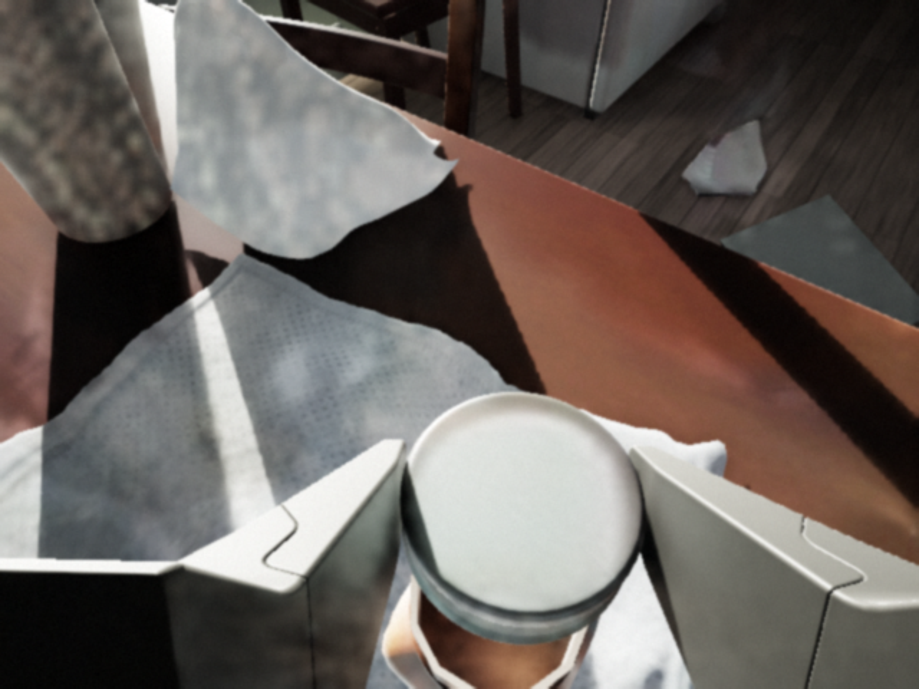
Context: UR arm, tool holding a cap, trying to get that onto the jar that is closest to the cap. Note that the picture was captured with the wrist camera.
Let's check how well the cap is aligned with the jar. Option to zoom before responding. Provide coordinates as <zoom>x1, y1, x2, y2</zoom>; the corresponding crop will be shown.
<zoom>340, 329, 700, 689</zoom>
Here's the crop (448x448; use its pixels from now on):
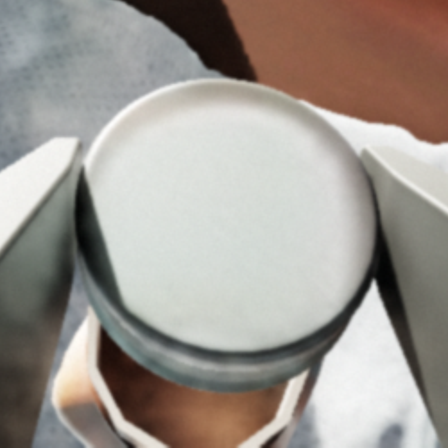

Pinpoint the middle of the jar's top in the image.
x=197, y=333

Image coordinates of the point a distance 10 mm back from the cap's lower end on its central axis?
x=225, y=208

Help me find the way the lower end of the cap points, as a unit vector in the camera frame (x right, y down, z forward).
[-0.02, 0.65, 0.76]

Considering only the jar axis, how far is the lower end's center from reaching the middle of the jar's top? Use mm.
Hard to tell when looking along the axis: roughly 13 to 26 mm. A side view would help.

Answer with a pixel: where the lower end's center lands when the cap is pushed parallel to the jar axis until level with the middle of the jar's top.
x=211, y=274

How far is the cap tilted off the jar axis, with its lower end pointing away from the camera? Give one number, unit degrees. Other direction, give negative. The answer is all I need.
-4

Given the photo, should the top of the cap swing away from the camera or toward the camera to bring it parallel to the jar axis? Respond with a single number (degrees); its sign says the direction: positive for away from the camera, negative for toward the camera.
-4

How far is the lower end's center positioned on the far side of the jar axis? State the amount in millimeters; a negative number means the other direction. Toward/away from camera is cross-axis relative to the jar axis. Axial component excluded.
9.7

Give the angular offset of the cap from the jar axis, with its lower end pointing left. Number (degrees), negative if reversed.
1
